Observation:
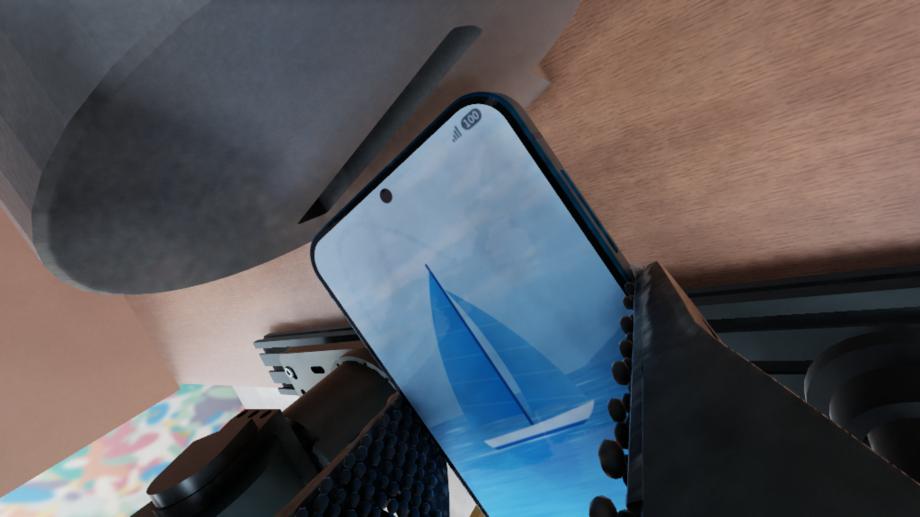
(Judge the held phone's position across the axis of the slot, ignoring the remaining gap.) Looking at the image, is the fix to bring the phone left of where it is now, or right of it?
The fix is to bring it right.

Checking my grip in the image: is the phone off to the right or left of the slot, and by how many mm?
Left, 2 mm

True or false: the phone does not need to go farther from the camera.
False

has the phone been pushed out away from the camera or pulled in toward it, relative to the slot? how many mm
pulled in toward the camera, 6 mm
